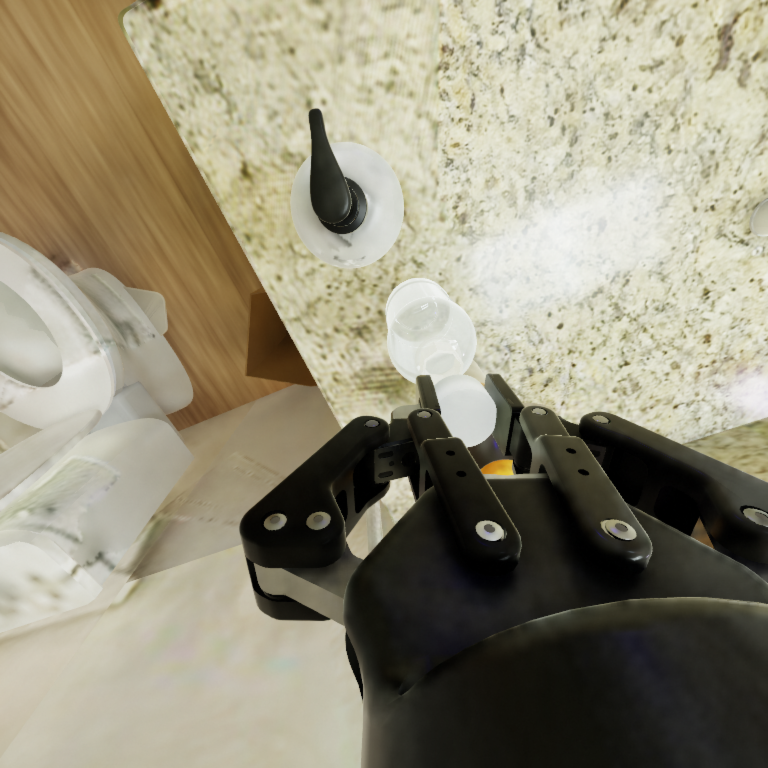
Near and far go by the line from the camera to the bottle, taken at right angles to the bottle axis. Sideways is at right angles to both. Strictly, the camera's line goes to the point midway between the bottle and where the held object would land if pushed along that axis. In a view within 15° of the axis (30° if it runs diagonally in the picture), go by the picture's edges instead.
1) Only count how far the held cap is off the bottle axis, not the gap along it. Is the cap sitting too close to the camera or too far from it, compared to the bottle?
Too far
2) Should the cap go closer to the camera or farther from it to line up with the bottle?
Closer
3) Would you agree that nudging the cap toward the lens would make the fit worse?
No
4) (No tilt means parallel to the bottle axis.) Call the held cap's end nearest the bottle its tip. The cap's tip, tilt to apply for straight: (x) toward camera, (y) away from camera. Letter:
x
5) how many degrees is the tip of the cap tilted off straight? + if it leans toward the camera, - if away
-4°
